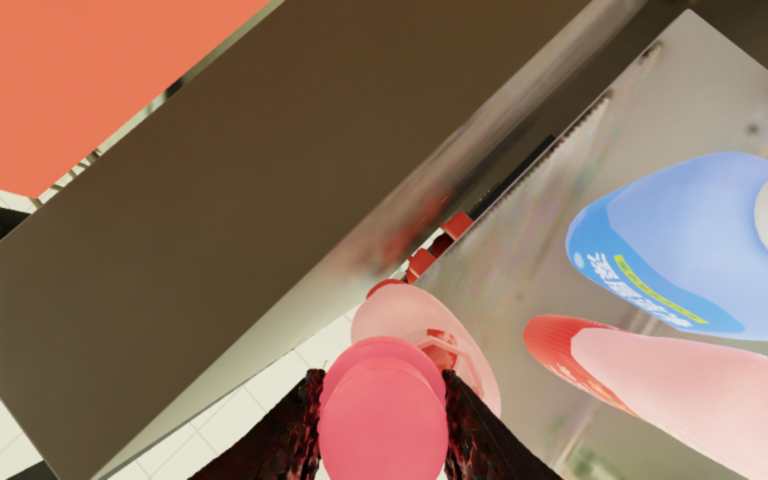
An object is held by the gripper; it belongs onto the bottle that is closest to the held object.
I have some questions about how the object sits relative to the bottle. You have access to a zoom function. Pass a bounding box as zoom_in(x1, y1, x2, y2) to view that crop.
zoom_in(220, 100, 600, 480)
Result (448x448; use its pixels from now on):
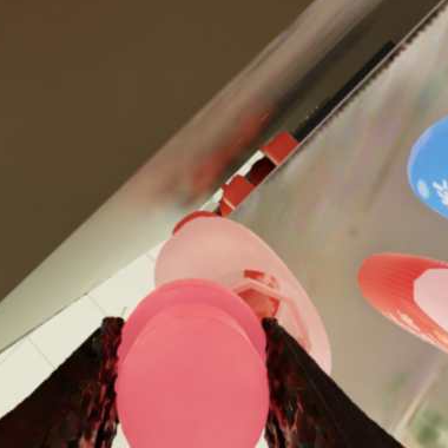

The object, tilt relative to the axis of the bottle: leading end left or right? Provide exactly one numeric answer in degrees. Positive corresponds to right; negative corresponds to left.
-2

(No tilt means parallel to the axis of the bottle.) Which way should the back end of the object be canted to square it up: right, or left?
It should be canted left.

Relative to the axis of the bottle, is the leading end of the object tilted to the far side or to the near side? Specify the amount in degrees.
Far side, 3 degrees

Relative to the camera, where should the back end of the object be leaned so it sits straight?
Away from the camera

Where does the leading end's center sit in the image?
(192, 354)

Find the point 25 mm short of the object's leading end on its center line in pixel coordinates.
(192, 393)

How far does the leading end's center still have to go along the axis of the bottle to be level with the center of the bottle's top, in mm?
2.4 mm

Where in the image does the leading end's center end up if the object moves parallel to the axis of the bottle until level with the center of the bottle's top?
(192, 350)
